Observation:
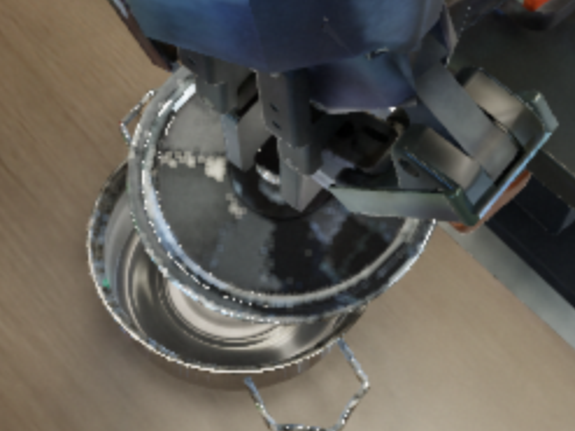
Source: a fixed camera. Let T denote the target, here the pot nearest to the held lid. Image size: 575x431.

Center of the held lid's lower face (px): (285, 171)
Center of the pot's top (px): (235, 236)
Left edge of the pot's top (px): (86, 224)
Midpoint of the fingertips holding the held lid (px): (284, 160)
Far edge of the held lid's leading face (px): (292, 30)
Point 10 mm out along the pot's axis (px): (236, 221)
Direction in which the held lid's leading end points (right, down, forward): [0.07, 0.34, 0.94]
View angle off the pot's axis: 31 degrees
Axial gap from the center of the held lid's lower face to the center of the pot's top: 36 mm
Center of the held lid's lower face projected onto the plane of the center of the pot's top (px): (278, 231)
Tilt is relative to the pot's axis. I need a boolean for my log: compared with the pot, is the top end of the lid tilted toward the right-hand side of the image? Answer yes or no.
no
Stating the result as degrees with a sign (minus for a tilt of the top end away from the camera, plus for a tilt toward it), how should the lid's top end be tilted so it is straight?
-12°
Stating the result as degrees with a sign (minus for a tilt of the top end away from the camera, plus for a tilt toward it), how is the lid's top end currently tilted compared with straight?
+12°
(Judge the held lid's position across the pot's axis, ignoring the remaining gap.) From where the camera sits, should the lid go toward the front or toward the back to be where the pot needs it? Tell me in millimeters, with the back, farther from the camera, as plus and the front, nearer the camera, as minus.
-4 mm
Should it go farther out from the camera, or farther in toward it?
Farther in toward the camera, 4 mm.
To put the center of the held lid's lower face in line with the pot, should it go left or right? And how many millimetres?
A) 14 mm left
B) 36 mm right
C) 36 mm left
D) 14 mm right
A
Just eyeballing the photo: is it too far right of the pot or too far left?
It's too far right.
